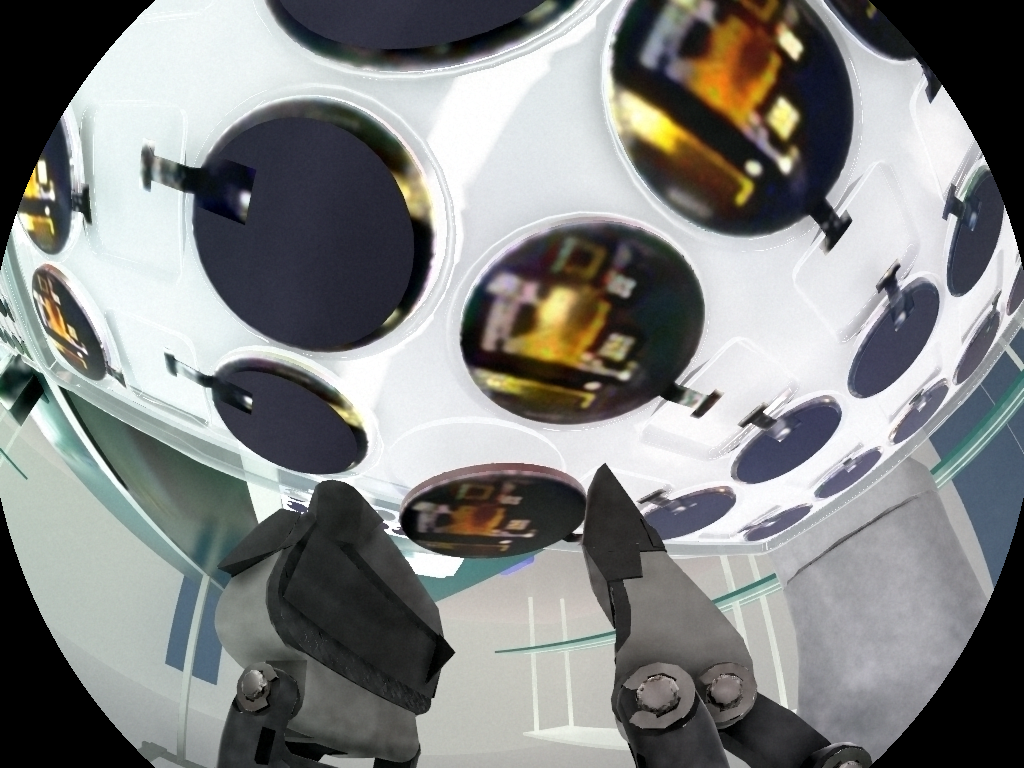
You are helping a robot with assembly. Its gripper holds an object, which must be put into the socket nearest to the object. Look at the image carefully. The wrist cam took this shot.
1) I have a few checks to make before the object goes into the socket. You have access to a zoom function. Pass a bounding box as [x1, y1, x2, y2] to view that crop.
[270, 260, 620, 610]
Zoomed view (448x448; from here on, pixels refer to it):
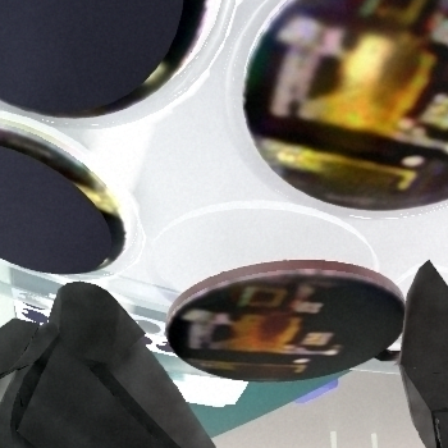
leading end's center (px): x=286, y=326
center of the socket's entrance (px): x=262, y=281
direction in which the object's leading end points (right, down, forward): [-0.12, -0.66, 0.74]
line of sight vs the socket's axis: 60°
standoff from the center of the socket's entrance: 12 mm
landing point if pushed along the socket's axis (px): x=286, y=272

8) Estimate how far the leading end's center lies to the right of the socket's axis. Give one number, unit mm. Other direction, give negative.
5

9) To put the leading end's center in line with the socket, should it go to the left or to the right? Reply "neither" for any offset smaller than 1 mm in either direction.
left

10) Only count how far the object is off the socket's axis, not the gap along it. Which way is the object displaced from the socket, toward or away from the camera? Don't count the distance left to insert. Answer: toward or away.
toward

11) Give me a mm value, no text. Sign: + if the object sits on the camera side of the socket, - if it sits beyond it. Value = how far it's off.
4

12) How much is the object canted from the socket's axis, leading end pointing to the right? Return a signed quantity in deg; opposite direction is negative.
-5
